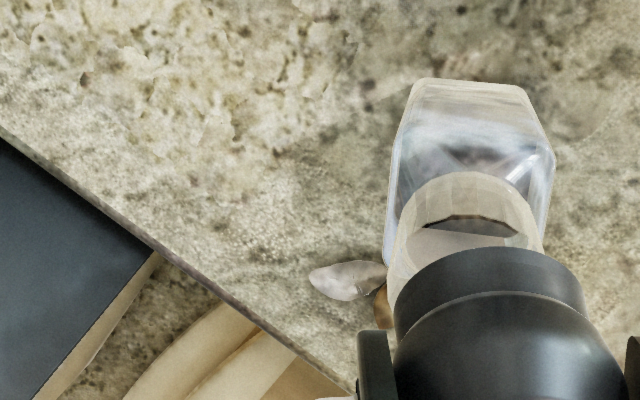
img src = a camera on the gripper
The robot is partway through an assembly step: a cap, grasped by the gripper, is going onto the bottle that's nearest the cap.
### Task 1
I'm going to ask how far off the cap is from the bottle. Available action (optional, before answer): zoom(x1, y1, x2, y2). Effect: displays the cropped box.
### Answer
zoom(260, 20, 640, 400)
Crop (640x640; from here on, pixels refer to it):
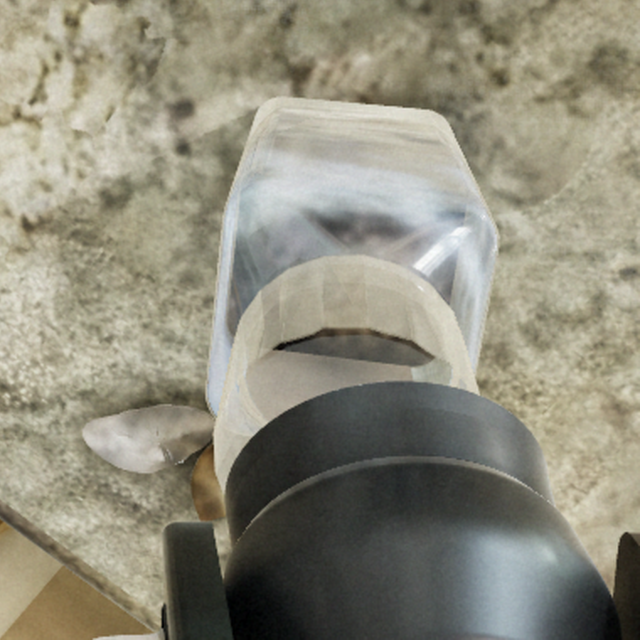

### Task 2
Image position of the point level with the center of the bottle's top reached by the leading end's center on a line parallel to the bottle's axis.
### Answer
(380, 460)

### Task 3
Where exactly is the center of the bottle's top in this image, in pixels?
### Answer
(348, 458)

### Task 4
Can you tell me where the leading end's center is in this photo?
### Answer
(382, 495)

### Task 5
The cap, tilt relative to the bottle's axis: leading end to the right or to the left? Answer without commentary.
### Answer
left

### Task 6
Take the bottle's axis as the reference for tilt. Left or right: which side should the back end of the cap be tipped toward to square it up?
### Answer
Left

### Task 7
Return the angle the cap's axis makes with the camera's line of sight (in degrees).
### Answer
49°

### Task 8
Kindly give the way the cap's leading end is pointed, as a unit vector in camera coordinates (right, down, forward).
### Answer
[0.05, -0.63, 0.77]

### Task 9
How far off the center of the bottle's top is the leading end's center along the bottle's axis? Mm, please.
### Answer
12 mm

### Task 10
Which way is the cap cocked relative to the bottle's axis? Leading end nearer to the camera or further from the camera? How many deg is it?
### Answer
nearer, 20°

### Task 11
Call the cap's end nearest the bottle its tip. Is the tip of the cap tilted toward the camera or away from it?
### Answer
toward
